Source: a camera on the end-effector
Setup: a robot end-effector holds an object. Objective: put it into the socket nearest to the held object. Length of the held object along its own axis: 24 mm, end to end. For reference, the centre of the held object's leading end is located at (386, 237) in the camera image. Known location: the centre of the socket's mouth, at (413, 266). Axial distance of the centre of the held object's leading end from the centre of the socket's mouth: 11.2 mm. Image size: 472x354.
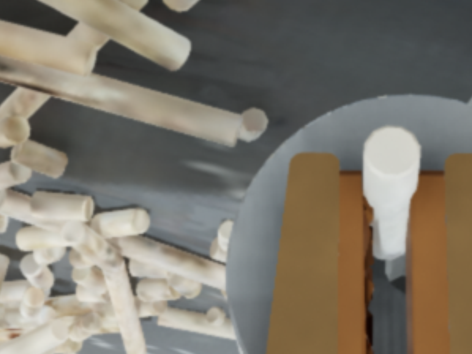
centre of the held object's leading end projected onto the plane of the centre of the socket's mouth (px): (383, 269)
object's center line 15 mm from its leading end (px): (389, 185)
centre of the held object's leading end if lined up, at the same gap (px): (419, 234)
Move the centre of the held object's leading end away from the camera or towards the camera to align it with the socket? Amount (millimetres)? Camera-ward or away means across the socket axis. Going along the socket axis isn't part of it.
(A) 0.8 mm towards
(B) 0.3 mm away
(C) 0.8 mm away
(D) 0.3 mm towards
C
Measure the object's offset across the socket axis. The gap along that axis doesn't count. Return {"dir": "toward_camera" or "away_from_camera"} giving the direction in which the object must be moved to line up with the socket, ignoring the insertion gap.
{"dir": "away_from_camera"}
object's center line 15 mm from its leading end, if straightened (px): (391, 186)
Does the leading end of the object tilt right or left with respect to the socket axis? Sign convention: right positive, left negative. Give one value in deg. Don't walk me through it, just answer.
1
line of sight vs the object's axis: 17°
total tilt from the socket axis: 1°
